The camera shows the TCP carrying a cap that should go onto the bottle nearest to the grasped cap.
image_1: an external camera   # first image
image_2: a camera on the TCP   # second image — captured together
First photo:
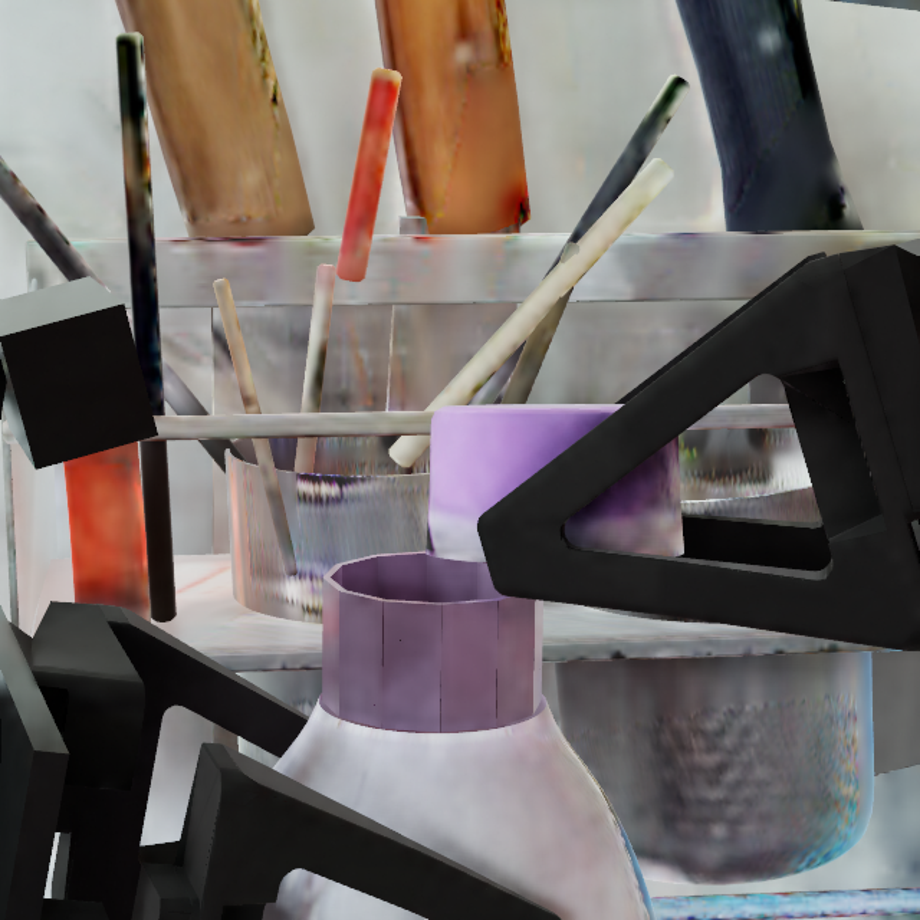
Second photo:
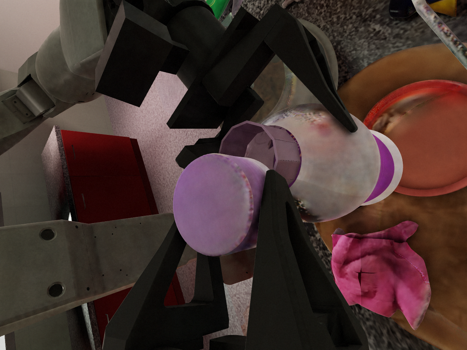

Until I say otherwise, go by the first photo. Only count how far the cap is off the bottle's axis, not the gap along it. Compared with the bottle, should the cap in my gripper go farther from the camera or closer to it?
It should go farther from the camera.
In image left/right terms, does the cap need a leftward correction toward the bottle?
Yes
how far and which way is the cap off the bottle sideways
23.0 mm right
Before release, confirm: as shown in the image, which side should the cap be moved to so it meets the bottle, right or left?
Left
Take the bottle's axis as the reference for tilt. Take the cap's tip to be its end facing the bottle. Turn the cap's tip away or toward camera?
away
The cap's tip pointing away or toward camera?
toward
